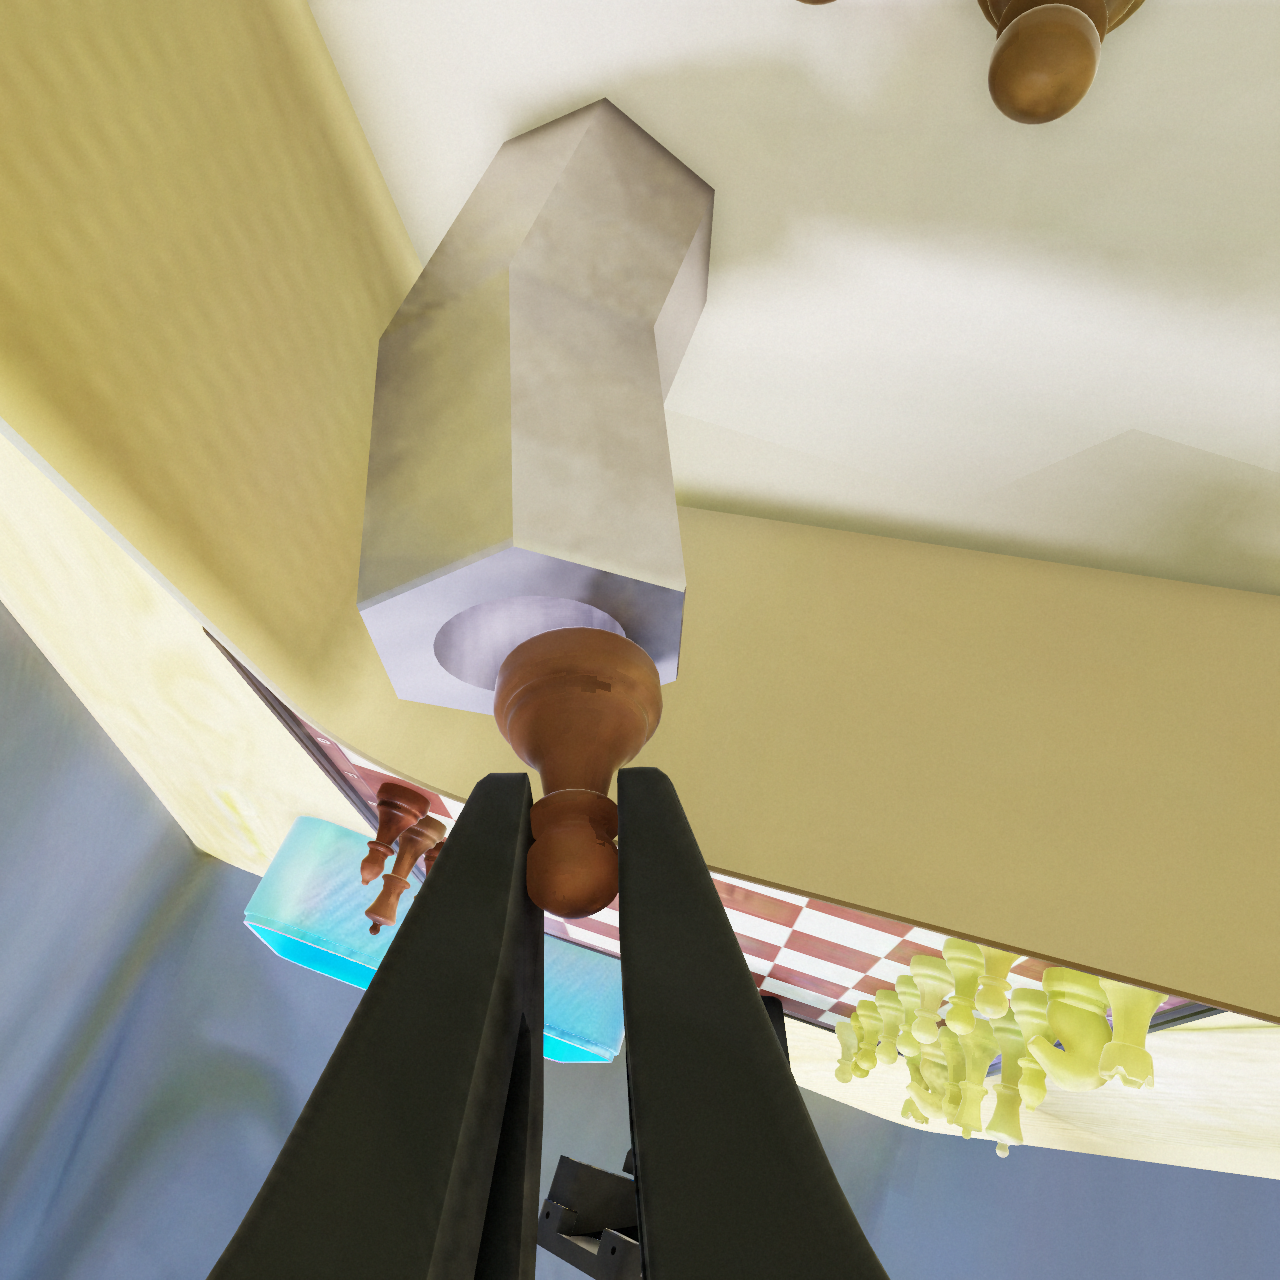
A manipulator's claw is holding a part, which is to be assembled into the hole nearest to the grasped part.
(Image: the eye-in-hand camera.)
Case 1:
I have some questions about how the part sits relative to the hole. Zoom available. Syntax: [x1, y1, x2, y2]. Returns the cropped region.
[300, 540, 780, 1020]
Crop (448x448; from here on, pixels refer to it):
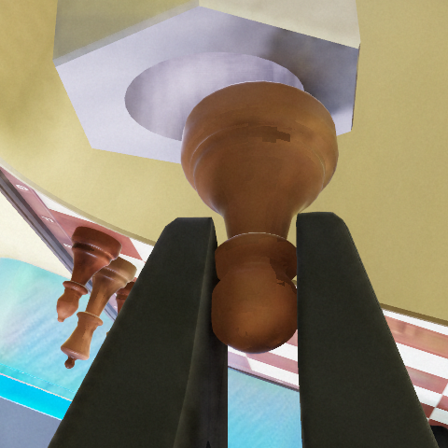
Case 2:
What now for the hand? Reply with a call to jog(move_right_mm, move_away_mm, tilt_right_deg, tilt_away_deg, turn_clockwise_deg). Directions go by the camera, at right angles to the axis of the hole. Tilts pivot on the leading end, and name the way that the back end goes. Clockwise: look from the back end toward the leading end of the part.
jog(-3.7, -0.5, 3, 15, 0)
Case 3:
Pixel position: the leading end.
(260, 133)
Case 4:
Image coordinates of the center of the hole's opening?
(215, 101)
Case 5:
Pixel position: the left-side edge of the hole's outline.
(124, 105)
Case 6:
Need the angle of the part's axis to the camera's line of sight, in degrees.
46.9
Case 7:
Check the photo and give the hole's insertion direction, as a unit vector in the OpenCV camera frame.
[-0.08, -0.86, 0.51]
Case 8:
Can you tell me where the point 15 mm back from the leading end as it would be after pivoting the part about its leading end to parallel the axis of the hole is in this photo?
(269, 304)
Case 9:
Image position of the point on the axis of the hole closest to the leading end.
(216, 133)
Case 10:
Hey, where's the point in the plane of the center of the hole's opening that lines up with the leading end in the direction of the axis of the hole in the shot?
(258, 102)
